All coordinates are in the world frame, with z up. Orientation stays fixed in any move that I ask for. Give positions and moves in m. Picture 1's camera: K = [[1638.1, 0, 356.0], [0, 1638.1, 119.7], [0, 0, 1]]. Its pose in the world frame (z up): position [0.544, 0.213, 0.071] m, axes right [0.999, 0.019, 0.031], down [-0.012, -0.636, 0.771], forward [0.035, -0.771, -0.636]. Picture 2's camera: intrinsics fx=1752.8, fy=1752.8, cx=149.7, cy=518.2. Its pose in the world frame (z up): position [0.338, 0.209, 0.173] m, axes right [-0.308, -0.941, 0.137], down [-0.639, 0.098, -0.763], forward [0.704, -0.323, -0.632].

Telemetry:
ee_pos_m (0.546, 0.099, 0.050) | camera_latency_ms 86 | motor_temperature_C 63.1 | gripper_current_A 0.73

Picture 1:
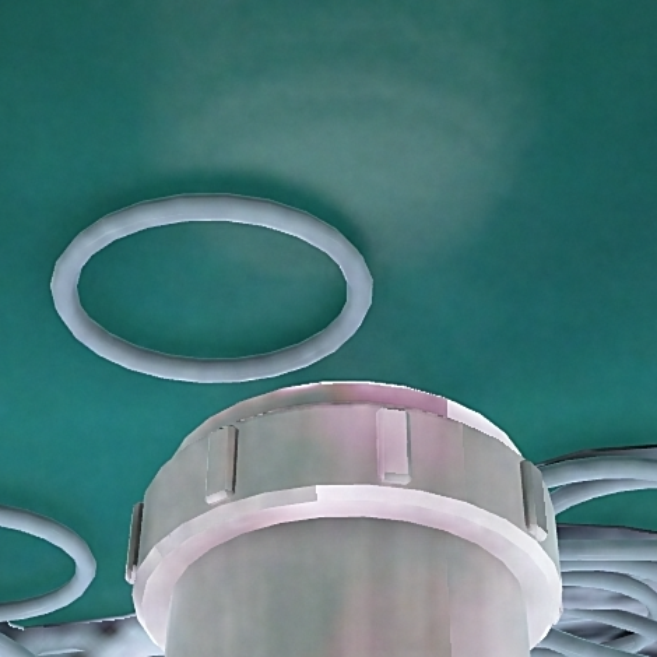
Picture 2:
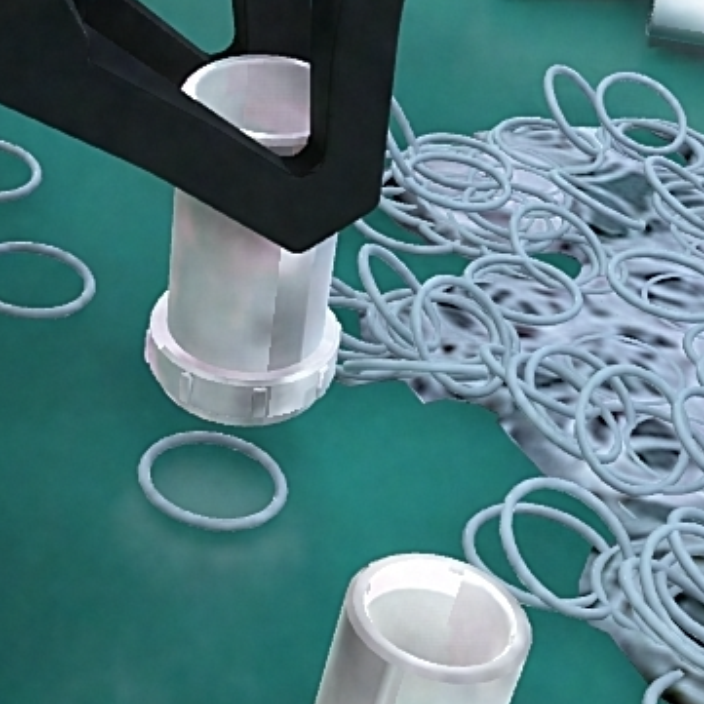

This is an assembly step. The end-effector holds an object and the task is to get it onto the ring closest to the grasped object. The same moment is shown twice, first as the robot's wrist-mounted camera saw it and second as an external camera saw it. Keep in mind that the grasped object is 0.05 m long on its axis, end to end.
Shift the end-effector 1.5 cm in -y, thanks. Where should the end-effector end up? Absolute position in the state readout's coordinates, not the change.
(0.546, 0.084, 0.050)

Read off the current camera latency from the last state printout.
86 ms
